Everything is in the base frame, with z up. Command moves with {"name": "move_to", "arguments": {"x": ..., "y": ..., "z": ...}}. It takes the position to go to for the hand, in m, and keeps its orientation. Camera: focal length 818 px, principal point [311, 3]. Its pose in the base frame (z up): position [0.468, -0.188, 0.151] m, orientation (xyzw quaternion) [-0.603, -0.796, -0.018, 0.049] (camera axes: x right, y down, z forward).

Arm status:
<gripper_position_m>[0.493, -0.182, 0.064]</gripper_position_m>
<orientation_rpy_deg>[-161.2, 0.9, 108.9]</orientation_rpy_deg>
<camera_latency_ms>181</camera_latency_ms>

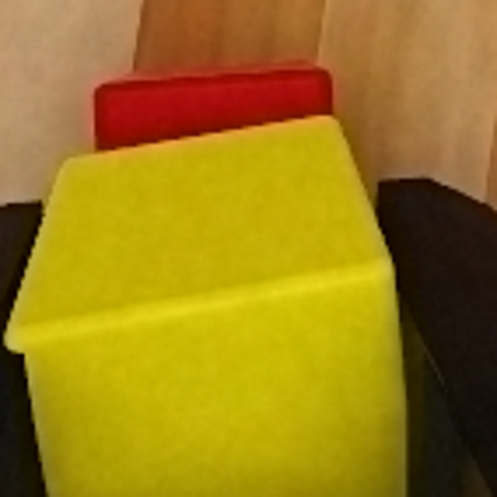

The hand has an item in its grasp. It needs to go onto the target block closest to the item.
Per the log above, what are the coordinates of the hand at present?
[0.493, -0.182, 0.064]
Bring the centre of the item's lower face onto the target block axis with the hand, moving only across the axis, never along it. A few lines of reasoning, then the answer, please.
Now at [0.493, -0.182, 0.064]
Move by [-0.004, -0.001, 0.000]
x: 0.493 - 0.004 = 0.489
y: -0.182 - 0.001 = -0.183
z: 0.064 + 0.000 = 0.064
Answer: {"name": "move_to", "arguments": {"x": 0.489, "y": -0.183, "z": 0.064}}
